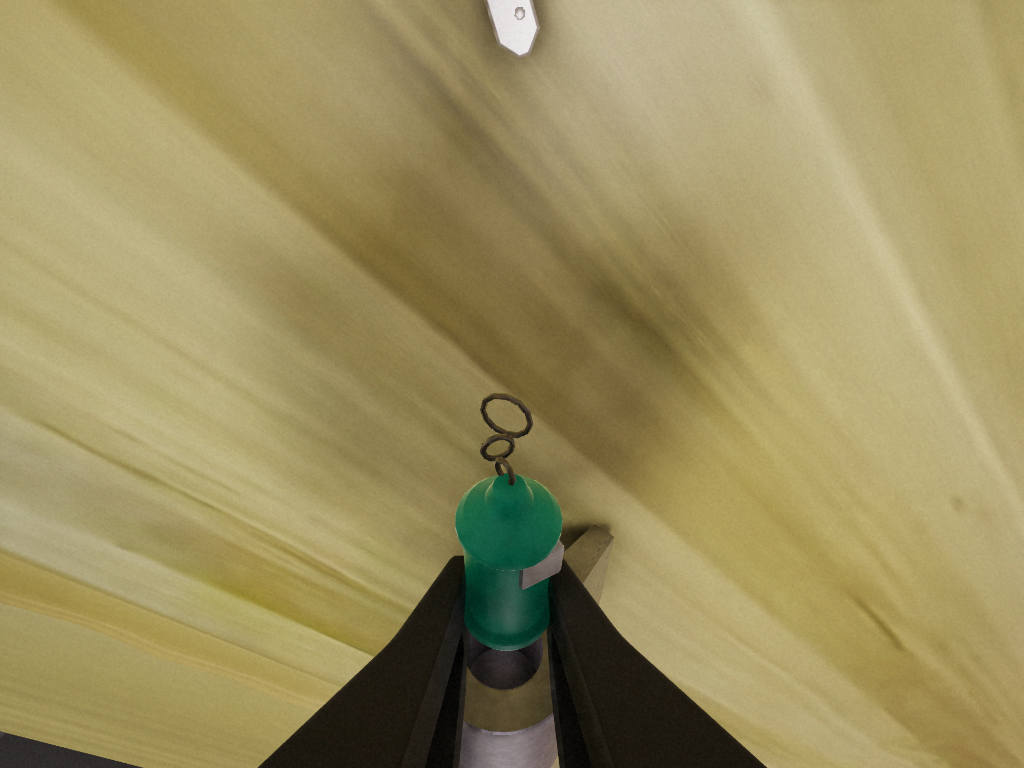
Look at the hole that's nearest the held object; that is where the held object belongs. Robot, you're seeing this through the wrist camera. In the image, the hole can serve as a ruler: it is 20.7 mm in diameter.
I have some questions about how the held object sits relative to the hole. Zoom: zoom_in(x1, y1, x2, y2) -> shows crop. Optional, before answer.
zoom_in(230, 138, 860, 768)
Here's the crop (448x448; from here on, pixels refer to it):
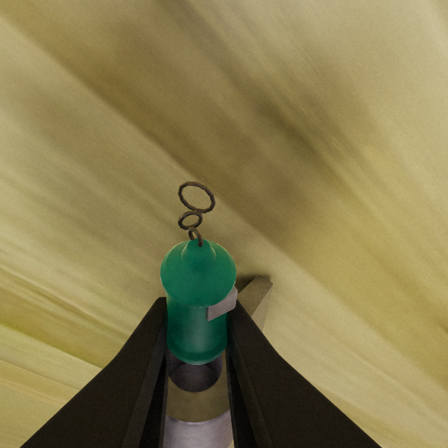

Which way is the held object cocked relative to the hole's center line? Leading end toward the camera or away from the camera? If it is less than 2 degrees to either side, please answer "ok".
Away

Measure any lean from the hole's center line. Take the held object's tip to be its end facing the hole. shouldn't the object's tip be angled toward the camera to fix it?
yes

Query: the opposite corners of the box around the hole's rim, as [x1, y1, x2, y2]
[166, 335, 222, 392]

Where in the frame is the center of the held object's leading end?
(196, 331)

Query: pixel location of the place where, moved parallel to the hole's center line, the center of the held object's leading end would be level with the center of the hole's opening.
(195, 387)

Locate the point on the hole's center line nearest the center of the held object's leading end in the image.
(195, 304)

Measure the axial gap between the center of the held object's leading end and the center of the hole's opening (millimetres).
35 mm

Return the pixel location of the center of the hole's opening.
(194, 362)

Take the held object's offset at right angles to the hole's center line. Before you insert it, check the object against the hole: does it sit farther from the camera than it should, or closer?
Closer

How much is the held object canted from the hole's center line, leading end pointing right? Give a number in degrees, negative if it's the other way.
0

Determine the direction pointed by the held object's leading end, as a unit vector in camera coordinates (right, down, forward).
[-0.02, 0.76, 0.65]
